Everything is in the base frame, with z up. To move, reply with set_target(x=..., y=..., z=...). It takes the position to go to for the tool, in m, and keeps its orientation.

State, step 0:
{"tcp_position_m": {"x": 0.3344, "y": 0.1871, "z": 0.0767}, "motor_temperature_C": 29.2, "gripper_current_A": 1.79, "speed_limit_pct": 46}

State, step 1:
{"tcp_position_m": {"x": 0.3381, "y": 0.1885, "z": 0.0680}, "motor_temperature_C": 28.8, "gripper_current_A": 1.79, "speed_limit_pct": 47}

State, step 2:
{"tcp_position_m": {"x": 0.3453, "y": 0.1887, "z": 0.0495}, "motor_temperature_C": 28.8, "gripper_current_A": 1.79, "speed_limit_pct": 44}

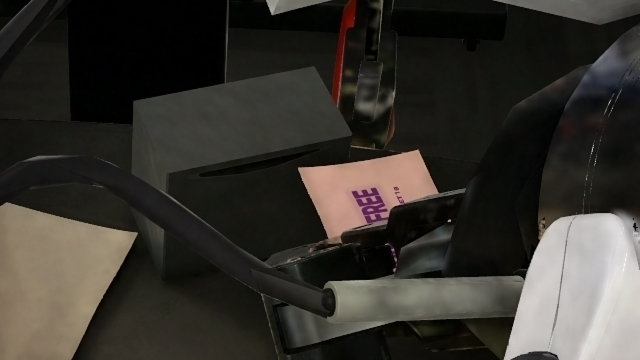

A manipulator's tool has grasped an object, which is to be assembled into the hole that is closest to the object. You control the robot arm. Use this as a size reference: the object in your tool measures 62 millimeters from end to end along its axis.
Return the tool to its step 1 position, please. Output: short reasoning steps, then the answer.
Now at {"x": 0.3453, "y": 0.1887, "z": 0.0495}
Move by {"x": -0.0072, "y": -0.0002, "z": 0.0185}
x: 0.3453 - 0.0072 = 0.3381
y: 0.1887 - 0.0002 = 0.1885
z: 0.0495 + 0.0185 = 0.0680
So: set_target(x=0.3381, y=0.1885, z=0.0680)
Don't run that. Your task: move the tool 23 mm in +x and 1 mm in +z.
set_target(x=0.3683, y=0.1887, z=0.0505)
